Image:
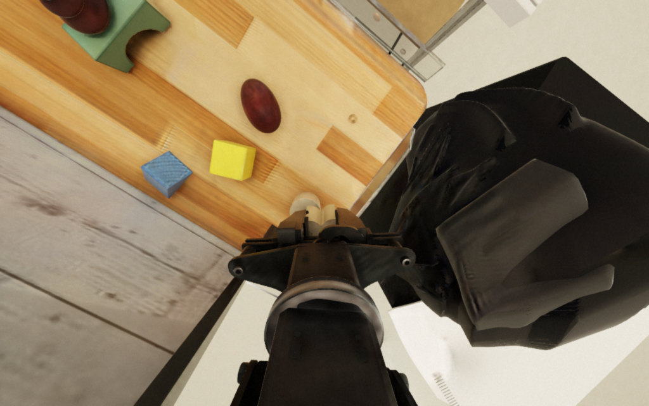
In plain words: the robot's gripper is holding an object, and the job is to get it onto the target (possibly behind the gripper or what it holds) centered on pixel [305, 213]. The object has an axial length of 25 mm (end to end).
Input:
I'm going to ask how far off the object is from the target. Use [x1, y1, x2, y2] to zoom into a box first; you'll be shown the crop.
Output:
[270, 160, 370, 260]
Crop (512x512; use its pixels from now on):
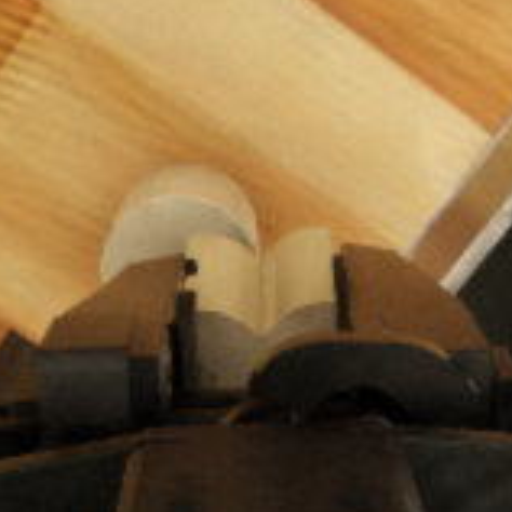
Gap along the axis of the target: 14 mm
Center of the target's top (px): x=179, y=271

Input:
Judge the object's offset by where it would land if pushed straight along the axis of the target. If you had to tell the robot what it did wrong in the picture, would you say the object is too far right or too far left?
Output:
I'd say it's too far right.

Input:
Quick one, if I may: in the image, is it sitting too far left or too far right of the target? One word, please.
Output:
right
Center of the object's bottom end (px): x=262, y=294

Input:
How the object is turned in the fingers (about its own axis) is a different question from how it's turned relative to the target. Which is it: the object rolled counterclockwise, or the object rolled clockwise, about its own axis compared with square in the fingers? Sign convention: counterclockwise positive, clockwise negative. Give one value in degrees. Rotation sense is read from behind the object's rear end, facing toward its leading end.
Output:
2

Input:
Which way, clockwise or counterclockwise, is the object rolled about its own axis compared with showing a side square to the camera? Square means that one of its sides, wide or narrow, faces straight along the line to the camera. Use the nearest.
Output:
Counterclockwise
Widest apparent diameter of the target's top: 158 px
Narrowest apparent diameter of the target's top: 149 px
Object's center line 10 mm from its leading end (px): x=263, y=324
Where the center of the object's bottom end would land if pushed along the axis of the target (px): x=261, y=271

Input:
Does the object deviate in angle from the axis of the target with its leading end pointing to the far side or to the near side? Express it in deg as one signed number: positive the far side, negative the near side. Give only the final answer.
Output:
-11

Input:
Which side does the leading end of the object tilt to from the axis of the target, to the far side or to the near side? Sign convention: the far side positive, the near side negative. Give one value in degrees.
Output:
-11
